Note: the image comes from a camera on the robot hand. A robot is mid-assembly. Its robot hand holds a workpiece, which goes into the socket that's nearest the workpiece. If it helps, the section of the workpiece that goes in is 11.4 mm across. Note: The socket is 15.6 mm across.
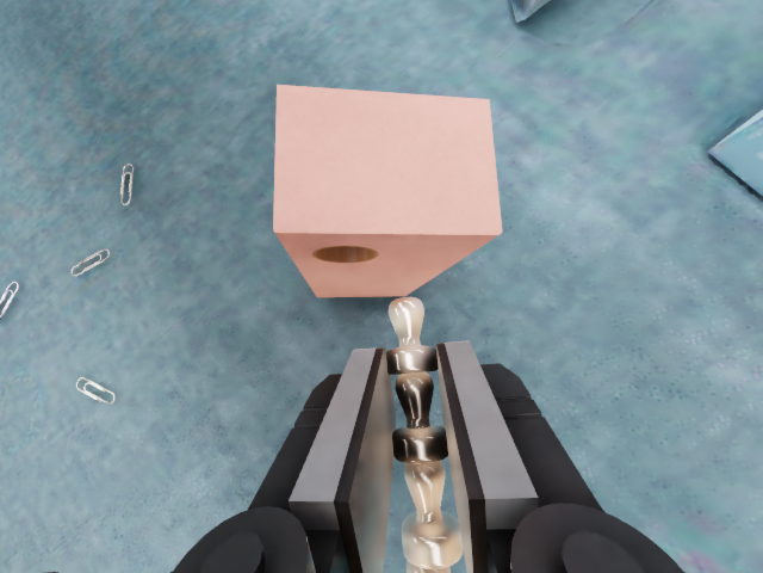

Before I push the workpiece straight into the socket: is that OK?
Not yet. Swing the workpiece's tail end 3° left and 6° away from the camera, pivoting on its leading end. Shift the workpiece 14.2 mm left and 6.3 mm away from the camera. Then slide it straight in.
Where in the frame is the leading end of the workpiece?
[405, 299]
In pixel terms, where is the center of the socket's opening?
[345, 255]
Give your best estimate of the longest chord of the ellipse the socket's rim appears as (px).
61 px
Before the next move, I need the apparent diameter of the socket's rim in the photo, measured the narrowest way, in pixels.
16 px
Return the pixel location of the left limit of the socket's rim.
[315, 256]
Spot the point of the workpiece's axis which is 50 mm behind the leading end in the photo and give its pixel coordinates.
[432, 555]
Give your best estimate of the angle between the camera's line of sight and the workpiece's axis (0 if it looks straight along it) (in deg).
77°
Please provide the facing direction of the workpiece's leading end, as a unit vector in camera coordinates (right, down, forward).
[-0.08, -0.96, 0.27]
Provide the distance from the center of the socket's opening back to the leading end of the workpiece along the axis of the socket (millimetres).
12.6 mm
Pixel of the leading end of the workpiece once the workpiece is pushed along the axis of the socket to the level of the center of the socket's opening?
[402, 246]
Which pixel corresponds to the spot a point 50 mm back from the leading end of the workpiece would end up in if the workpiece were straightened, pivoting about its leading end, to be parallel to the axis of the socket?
[415, 539]
